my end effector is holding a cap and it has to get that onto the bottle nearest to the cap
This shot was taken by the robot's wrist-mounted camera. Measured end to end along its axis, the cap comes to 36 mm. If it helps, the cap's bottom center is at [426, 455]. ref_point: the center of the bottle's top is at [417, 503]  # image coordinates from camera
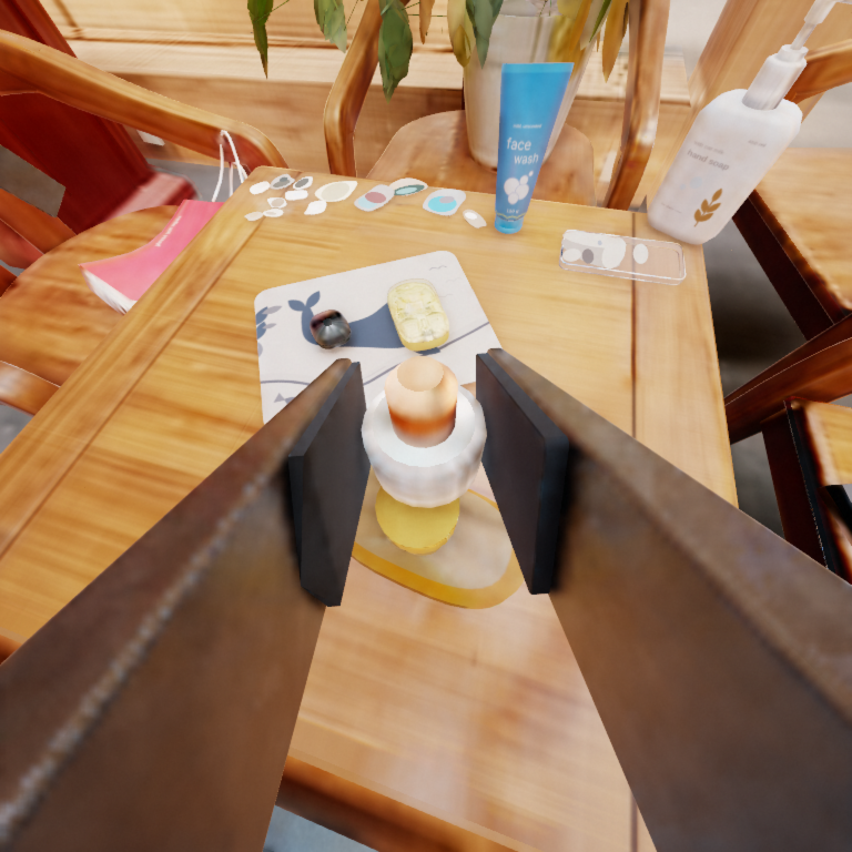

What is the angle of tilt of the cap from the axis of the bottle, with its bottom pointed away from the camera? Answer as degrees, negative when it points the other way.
-5
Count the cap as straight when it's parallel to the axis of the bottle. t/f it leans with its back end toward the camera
false
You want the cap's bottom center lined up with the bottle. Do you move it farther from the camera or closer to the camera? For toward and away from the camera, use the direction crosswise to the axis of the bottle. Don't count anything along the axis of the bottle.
closer
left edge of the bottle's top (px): [374, 510]
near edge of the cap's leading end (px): [435, 507]
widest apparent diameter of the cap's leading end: 107 px
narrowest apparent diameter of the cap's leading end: 95 px
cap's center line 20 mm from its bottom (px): [423, 417]
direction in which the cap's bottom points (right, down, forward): [0.04, 0.53, 0.85]
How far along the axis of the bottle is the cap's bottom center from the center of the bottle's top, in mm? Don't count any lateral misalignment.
Can't tell exactly when looking along the axis: probably 2 to 13 mm. A side view would help.
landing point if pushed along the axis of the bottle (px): [427, 464]
